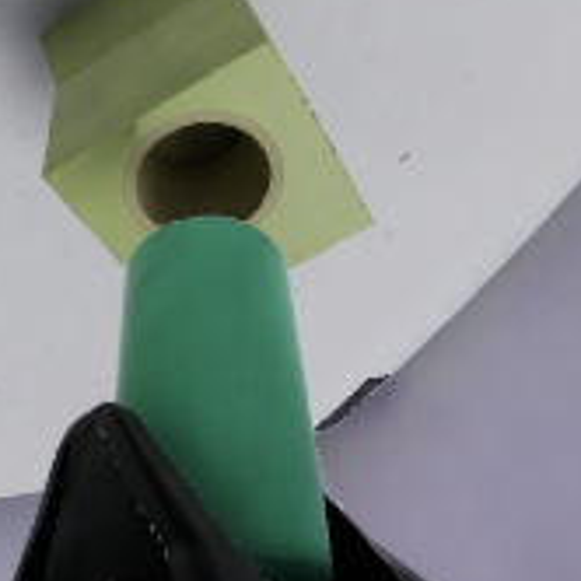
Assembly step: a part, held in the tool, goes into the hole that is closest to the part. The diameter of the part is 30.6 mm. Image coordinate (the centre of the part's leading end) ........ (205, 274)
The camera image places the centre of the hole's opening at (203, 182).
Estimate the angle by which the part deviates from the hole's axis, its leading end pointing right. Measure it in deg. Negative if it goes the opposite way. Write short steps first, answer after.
Leading end at (205, 274)
30 mm back along its center line: (211, 404)
If it were straight, that would be at (228, 396)
The difference has a component of 19.2 px left
At about 6.35 px/mm, that's 19.2 / 6.35 = 3.0 mm
Its rear end leans asin(3.0 / 30) = 6° that way, so its leading end points right
Answer: 6

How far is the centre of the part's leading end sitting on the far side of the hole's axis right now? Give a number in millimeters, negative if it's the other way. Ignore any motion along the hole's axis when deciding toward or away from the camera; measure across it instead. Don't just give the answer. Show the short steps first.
Leading end at (205, 274), hole at (203, 182)
Gap along the axis ≈ 40.6 mm
Pushed straight in, it lands at (185, 163)
Its miss has a component of 22.1 px closer to the camera
Scale that way ≈ 3.53 px/mm
Offset = 22.1 / 3.53 = 6.3 mm
Answer: -6.3

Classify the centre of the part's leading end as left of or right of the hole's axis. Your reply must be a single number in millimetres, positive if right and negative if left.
-3.5
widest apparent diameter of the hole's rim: 137 px
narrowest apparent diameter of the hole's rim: 113 px
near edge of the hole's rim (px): (192, 122)
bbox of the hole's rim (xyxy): [135, 122, 271, 237]
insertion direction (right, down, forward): [-0.12, -0.59, 0.80]
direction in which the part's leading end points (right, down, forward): [-0.02, -0.64, 0.77]
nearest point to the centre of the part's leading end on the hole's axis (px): (228, 294)
